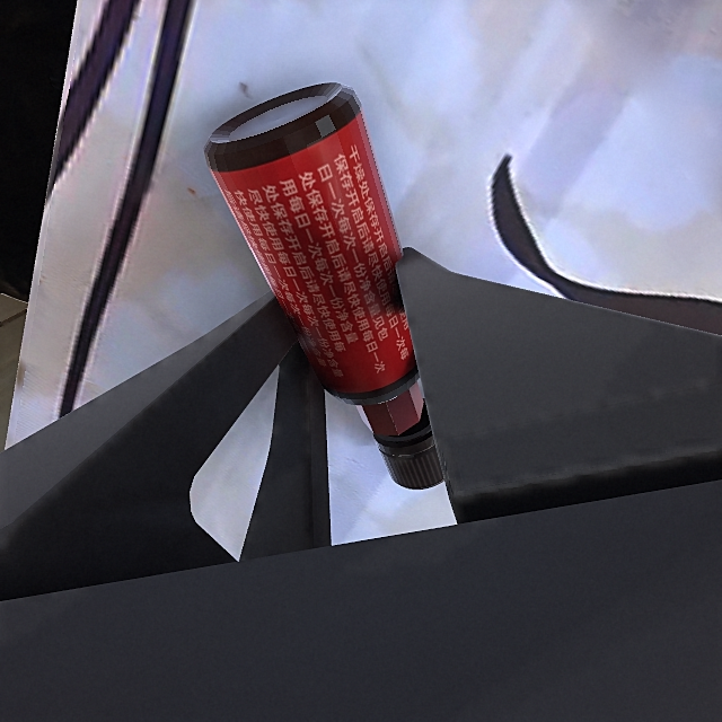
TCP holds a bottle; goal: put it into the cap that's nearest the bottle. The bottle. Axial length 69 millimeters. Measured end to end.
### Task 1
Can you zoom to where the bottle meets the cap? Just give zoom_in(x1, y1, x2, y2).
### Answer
zoom_in(200, 140, 580, 520)
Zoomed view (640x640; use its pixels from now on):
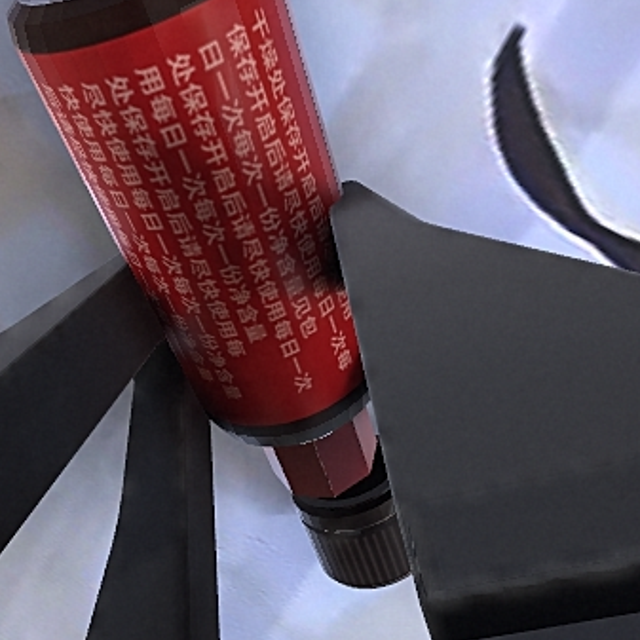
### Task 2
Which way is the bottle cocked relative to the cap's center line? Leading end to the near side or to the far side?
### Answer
Far side
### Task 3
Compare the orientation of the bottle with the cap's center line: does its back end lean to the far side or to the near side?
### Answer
Near side
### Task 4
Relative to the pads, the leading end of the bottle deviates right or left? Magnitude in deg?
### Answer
0 degrees
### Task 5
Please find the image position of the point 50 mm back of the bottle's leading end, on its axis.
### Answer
(202, 143)
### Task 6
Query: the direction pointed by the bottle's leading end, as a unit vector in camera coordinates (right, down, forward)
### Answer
[0.30, 0.72, 0.63]
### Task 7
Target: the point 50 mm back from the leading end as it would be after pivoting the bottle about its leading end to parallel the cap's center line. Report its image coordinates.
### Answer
(194, 114)
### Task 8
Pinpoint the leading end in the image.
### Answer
(325, 456)
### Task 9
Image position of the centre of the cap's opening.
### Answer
(349, 469)
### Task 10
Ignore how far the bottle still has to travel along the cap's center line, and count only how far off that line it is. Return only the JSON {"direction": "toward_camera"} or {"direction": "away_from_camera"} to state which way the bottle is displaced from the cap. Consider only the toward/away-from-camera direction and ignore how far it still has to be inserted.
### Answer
{"direction": "toward_camera"}
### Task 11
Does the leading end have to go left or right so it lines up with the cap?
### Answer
Right
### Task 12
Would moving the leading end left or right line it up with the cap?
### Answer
Right
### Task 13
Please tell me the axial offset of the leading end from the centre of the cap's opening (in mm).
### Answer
7.7 mm
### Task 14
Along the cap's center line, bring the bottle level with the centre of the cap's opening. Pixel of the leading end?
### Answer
(341, 498)
